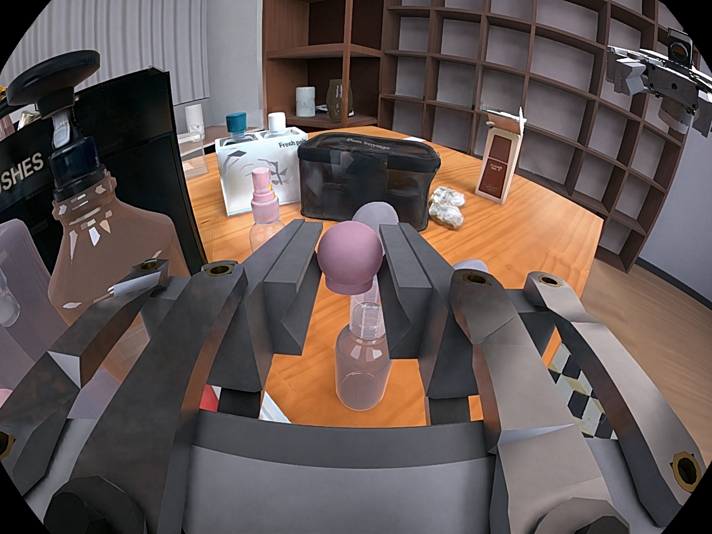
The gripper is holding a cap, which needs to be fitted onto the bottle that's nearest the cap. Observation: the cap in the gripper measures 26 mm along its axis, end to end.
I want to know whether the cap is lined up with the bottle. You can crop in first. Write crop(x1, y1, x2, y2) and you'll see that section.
crop(280, 180, 440, 340)
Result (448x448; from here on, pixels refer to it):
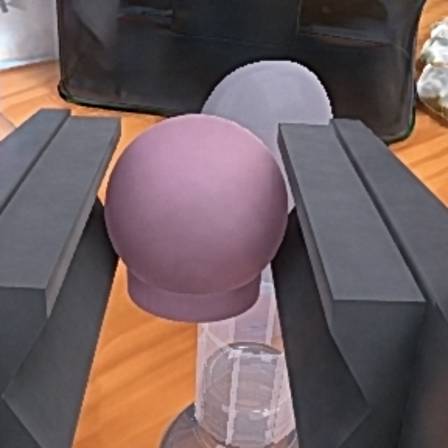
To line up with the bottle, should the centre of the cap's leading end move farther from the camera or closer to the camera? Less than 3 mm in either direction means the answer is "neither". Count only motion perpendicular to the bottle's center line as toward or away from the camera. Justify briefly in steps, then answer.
Lower end at (193,289), bottle at (257,317)
Gap along the axis ≈ 5.3 mm
Pushed straight on, it lands at (192,316)
Its miss has a component of 3.3 px closer to the camera
Scale that way ≈ 4.64 px/mm
Offset = 3.3 / 4.64 = 0.7 mm
Final answer: neither
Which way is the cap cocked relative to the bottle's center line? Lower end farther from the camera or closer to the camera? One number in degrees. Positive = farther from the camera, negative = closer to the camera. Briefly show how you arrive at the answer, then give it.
If it were straight, the cap would be seen about 48° from end-on
It's seen about 61° from end-on
Its back end leans 61 - 48 = 13° farther from the camera, so its lower end points closer to the camera
Final answer: -13
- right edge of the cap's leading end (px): (259,293)
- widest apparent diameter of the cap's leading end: 133 px
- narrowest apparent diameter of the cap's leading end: 64 px
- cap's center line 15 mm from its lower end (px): (196,193)
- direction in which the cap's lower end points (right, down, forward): [-0.04, 0.90, 0.43]
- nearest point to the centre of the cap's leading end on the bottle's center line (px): (260,291)
